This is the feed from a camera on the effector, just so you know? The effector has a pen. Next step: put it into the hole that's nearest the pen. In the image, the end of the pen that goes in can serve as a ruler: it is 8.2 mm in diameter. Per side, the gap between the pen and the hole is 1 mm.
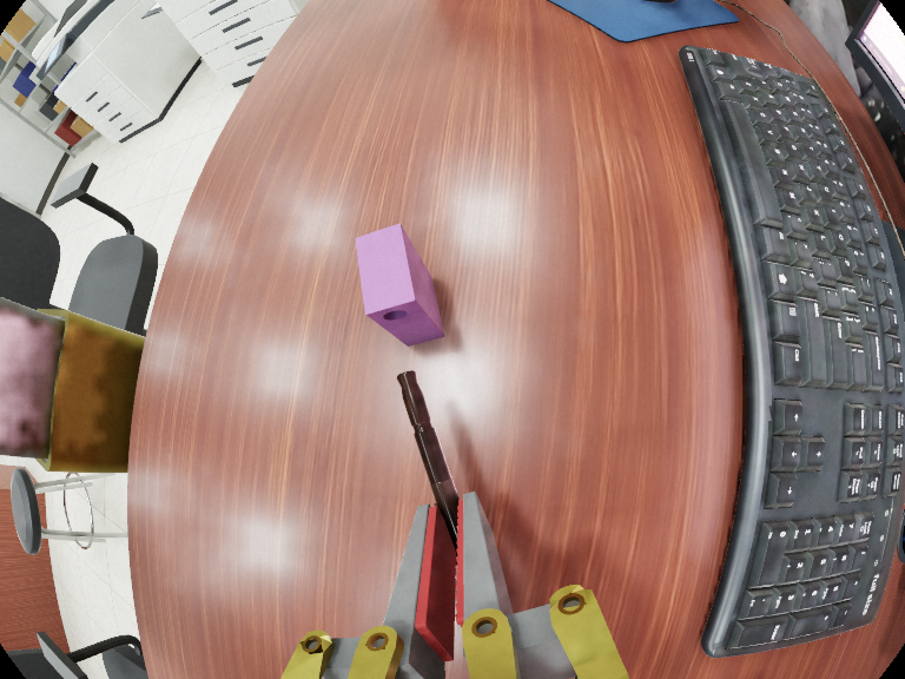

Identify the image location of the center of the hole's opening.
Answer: [395, 315]
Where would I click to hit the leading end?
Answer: [405, 373]
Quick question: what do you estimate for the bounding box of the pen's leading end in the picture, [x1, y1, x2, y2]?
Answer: [395, 369, 415, 376]
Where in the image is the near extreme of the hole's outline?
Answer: [394, 310]
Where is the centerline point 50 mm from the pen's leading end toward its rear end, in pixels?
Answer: [445, 494]
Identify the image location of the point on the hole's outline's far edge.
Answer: [396, 319]
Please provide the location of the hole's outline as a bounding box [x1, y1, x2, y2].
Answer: [383, 310, 407, 320]
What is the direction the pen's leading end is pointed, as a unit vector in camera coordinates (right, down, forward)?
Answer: [-0.31, -0.93, 0.19]
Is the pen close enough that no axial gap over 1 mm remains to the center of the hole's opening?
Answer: No
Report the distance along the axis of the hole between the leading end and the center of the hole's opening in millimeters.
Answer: 24.7 mm
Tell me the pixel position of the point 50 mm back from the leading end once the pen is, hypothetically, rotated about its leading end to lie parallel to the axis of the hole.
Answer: [432, 499]
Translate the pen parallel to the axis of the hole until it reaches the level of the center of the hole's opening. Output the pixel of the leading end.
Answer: [394, 315]
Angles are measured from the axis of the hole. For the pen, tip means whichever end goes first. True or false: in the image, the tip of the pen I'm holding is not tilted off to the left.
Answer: False
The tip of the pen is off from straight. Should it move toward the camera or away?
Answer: away
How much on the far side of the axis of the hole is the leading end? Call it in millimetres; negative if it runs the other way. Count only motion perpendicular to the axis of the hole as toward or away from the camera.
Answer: -0.2
